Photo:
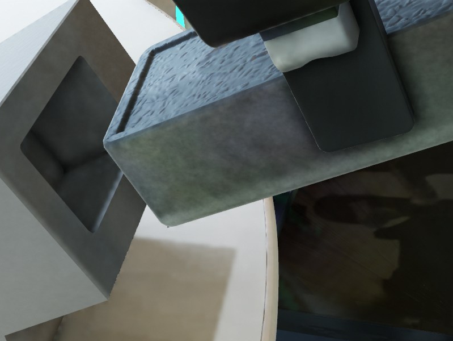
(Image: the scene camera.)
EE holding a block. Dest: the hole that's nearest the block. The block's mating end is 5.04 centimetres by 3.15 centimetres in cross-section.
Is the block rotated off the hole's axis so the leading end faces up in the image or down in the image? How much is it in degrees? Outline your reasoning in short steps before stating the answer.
Leading end at (149, 136)
50 mm back along its center line: (309, 75)
If it were straight, that would be at (303, 64)
The difference has a component of 12.0 px down in the image
At about 3.94 px/mm, that's 12.0 / 3.94 = 3.0 mm
Its back end leans asin(3.0 / 50) = 3° that way, so its leading end points up in the image
So: 3° up

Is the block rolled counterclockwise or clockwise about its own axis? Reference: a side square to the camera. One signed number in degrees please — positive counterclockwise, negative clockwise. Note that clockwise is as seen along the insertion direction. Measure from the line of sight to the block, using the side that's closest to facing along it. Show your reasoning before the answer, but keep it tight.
Across its leading end, its midline runs from (120, 95) to (176, 175)
Square to the camera, that would run from (130, 85) to (168, 187)
So it's rolled about 28° counterclockwise
So: +28

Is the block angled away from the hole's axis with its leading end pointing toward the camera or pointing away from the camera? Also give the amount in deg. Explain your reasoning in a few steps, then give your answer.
If it were straight, the block would be seen about 60° from end-on
It's seen about 61° from end-on
Its back end leans 61 - 60 = 1° away from the camera, so its leading end points toward the camera
So: 1° toward

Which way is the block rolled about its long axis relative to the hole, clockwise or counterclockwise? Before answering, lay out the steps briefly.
Across its leading end, its midline runs from (120, 95) to (176, 175)
Matched to the hole, that would run from (120, 93) to (176, 177)
So it's rolled about 3° counterclockwise
So: counterclockwise
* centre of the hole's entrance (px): (86, 140)
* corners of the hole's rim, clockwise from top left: (80, 53), (141, 134), (94, 237), (17, 147)
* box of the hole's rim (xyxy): [17, 53, 141, 237]
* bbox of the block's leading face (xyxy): [97, 51, 191, 229]
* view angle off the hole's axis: 56°
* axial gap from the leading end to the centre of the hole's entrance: 20.8 mm
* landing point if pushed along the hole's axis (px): (95, 162)
